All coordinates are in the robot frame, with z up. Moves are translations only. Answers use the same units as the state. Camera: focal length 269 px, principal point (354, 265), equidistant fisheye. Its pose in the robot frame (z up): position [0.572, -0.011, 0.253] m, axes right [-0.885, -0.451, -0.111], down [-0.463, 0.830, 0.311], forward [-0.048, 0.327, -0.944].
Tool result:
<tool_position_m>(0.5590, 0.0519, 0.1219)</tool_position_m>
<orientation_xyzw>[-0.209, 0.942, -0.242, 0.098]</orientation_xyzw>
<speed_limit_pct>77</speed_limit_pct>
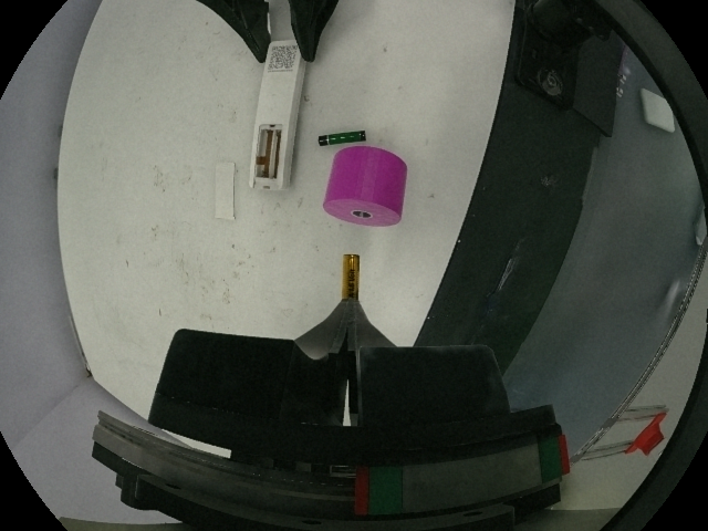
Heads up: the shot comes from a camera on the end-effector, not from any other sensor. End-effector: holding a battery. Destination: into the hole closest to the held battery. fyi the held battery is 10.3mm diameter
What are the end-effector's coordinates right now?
(0.5590, 0.0519, 0.1219)

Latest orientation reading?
[-0.209, 0.942, -0.242, 0.098]
